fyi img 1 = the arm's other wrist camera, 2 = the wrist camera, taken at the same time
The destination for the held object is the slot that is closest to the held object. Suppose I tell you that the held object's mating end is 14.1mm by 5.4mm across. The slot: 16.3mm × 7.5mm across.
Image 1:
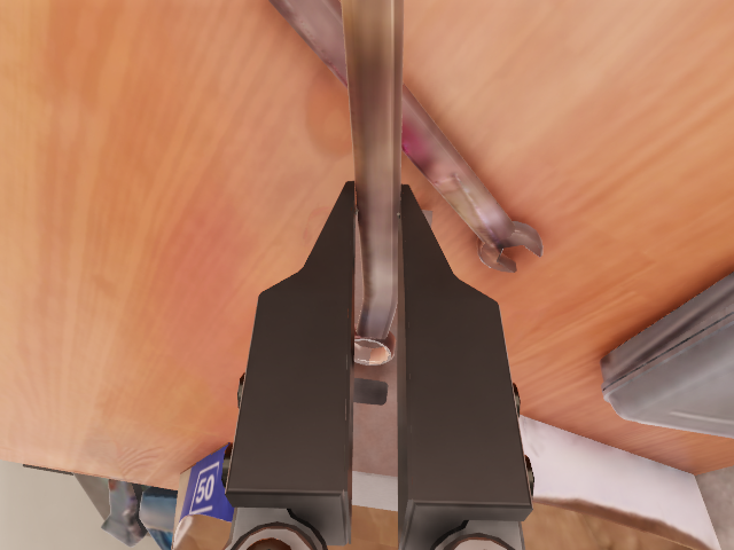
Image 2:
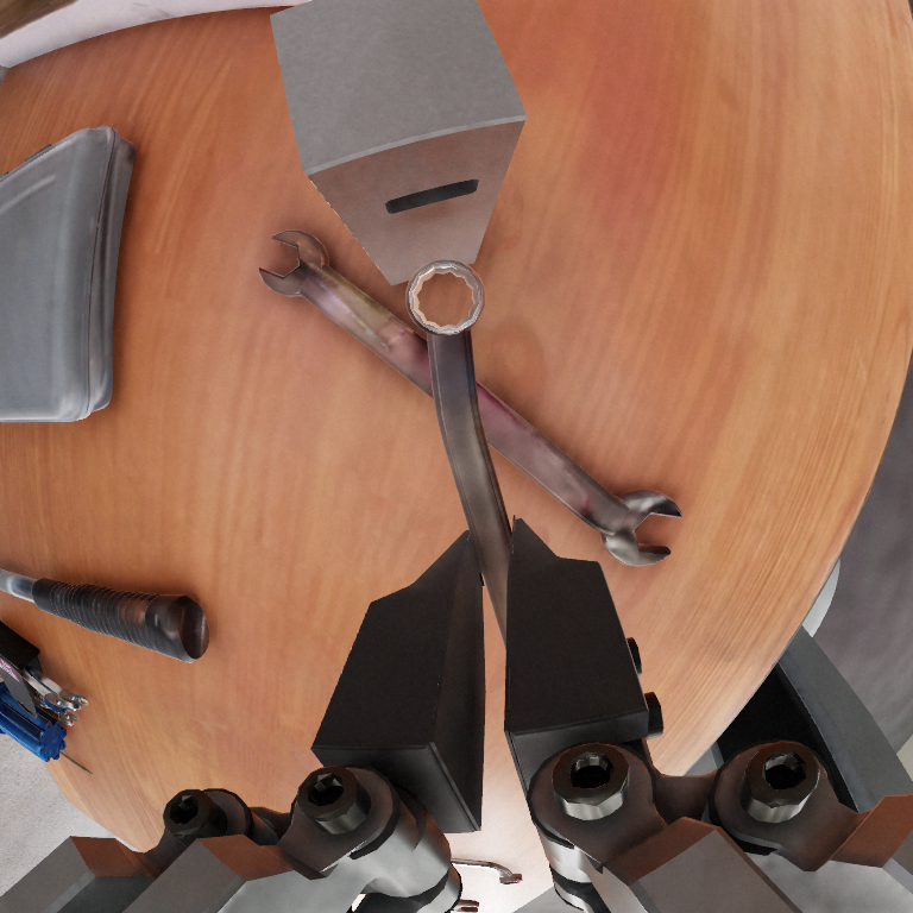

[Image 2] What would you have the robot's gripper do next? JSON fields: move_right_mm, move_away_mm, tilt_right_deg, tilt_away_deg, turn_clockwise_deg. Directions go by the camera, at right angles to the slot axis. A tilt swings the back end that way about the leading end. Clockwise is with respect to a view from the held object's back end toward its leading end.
{"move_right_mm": 2.8, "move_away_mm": -4.4, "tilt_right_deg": 0, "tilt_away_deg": 0, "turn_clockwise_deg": 0}
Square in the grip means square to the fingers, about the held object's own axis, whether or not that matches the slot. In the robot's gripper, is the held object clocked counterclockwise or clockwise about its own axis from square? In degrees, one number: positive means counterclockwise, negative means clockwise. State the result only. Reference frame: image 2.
-7
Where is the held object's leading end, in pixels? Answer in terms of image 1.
[368, 358]
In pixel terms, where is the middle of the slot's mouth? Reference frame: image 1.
[358, 390]
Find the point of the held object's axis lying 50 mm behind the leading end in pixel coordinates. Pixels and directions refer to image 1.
[361, 232]
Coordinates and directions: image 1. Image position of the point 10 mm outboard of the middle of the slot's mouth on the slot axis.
[357, 374]
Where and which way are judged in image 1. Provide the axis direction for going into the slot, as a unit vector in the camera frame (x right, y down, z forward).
[0.03, 0.62, 0.78]
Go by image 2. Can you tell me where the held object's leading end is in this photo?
[435, 261]
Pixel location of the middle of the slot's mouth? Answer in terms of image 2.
[432, 196]
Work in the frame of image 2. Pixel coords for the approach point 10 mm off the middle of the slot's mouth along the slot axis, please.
[447, 247]
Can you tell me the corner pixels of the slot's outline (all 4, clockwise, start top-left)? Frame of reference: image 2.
[383, 201], [479, 177], [476, 192], [389, 215]
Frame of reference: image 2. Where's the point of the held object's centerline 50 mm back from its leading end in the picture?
[505, 517]
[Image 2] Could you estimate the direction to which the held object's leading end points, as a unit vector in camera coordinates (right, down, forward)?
[-0.27, -0.94, -0.23]
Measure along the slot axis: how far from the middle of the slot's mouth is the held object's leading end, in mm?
10.9 mm
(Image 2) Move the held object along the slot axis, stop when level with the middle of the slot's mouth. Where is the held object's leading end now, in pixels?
[419, 208]
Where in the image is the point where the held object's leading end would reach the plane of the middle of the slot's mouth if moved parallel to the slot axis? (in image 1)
[370, 376]
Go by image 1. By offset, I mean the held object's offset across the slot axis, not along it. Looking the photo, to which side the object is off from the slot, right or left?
Right
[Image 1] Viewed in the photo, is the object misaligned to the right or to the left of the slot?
Right
